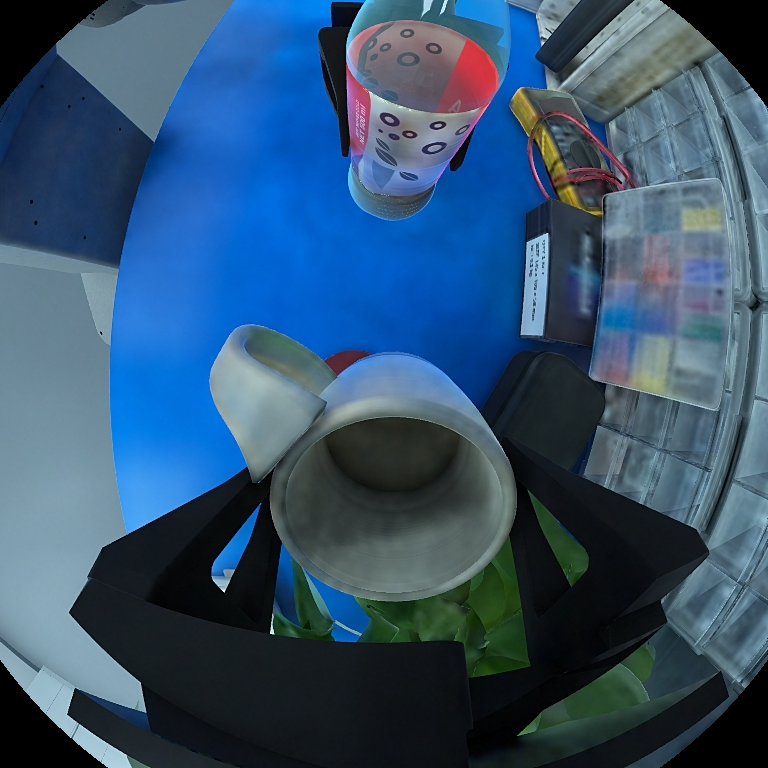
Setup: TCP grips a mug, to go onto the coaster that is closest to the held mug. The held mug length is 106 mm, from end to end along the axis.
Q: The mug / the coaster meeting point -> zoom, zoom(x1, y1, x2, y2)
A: zoom(240, 230, 580, 570)
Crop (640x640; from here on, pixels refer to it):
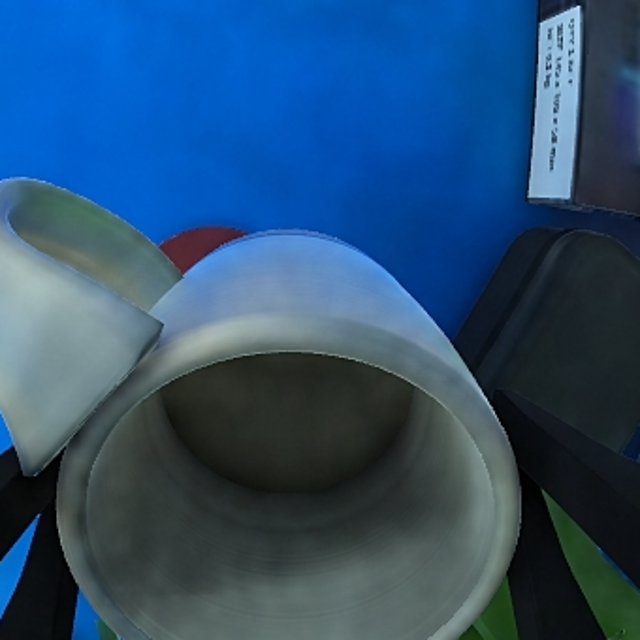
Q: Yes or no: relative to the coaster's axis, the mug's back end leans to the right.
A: No
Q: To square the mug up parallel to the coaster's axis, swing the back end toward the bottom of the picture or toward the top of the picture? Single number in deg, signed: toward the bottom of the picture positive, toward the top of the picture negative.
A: -1
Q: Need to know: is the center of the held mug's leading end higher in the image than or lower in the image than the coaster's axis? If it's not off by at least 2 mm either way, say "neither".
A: Higher
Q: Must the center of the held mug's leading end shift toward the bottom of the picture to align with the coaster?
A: Yes
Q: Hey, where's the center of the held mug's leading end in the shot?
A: (287, 360)
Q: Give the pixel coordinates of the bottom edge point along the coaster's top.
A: (215, 399)
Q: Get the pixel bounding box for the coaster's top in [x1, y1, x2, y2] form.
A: [127, 226, 301, 397]
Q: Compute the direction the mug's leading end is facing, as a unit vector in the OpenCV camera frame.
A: [0.00, -0.18, 0.98]
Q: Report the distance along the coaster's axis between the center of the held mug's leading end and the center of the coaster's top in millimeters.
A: Can't tell exactly from nearly end-on: probably 115 to 147 mm. A look from the side would help.
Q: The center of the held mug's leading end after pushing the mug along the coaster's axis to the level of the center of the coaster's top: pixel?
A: (256, 294)
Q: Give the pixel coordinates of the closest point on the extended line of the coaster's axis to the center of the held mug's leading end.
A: (217, 392)
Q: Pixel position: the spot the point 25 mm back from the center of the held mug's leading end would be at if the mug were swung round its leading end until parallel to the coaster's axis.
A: (298, 385)
